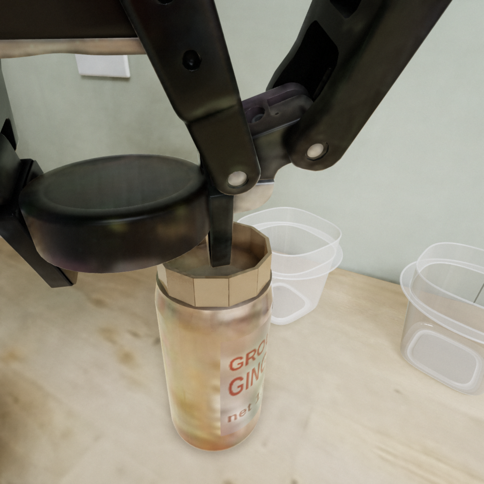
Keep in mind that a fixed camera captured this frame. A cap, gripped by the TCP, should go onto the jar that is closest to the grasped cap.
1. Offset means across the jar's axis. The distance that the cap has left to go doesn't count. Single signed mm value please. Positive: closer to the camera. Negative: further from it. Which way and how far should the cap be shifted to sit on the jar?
-11
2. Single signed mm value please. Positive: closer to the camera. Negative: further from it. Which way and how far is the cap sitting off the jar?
11
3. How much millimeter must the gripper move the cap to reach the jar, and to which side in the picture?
26 mm to the right
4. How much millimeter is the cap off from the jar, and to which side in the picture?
26 mm to the left
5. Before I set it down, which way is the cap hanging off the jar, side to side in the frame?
Left
